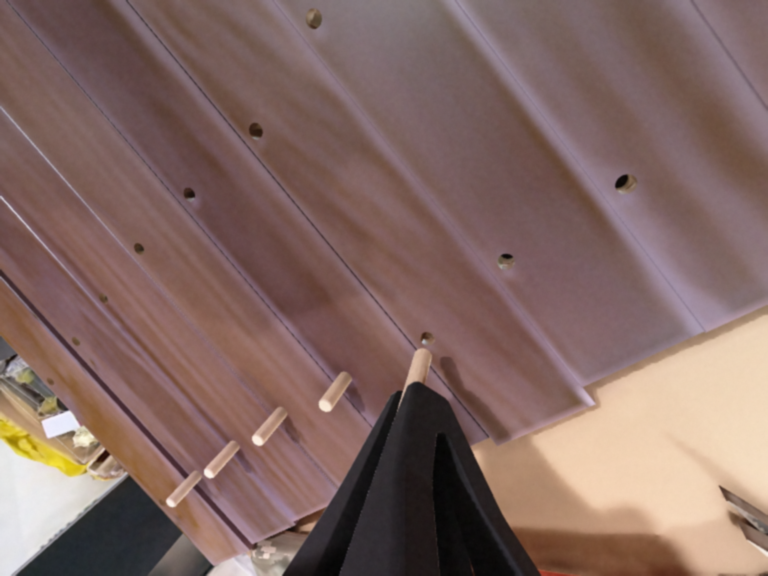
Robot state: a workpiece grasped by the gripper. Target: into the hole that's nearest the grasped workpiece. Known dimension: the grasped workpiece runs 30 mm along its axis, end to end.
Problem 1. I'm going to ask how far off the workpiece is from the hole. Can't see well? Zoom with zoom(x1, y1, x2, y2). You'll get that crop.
zoom(380, 300, 480, 400)
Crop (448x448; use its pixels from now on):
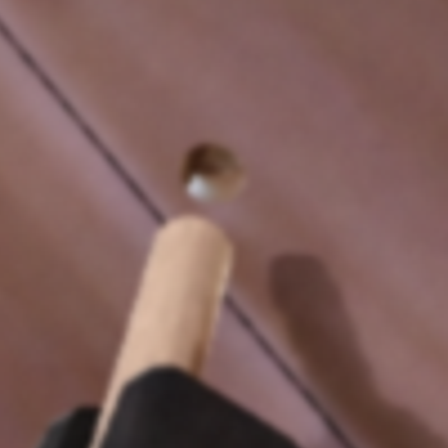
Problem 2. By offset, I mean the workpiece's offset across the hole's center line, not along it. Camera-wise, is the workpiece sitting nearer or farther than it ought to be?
nearer
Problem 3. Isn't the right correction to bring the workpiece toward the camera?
No
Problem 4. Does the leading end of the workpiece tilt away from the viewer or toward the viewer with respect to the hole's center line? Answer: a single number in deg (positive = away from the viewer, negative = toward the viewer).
-7
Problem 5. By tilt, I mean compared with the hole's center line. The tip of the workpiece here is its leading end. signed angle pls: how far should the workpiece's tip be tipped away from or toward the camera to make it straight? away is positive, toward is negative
+7°
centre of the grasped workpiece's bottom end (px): [195, 242]
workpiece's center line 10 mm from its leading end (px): [170, 333]
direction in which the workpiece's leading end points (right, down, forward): [0.25, -0.49, 0.83]
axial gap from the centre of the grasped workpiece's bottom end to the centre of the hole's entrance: 16 mm
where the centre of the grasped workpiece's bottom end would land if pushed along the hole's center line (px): [239, 144]
